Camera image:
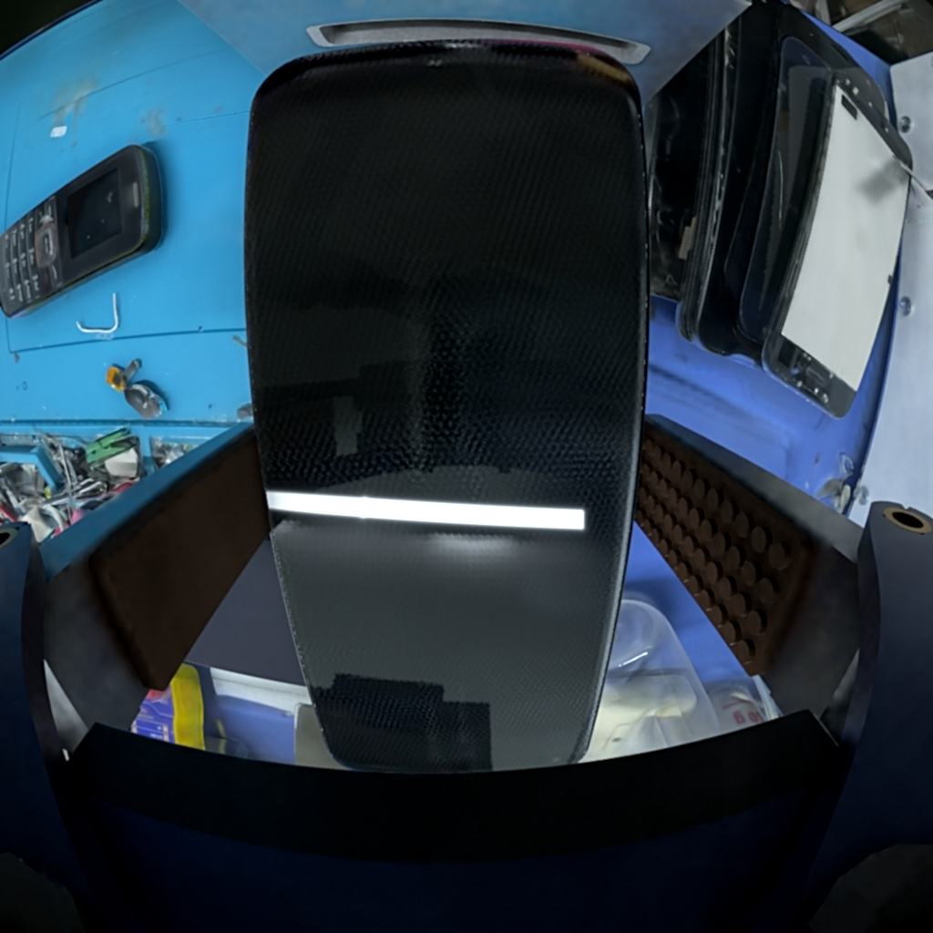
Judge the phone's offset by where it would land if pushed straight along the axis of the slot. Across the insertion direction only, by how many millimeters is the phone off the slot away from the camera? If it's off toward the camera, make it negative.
-18 mm
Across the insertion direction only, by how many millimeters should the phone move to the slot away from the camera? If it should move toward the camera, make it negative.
+18 mm
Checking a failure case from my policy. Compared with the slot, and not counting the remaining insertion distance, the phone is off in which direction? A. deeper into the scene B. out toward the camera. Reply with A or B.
B
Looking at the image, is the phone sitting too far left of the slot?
Yes
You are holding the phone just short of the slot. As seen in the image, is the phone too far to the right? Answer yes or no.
No
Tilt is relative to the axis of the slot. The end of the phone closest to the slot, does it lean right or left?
It leans left.
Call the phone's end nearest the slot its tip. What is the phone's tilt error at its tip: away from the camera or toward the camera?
The tip is off by 5° away from the camera.
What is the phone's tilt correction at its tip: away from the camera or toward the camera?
The tip needs 5° toward the camera.
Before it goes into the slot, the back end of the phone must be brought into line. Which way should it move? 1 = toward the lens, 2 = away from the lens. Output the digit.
2
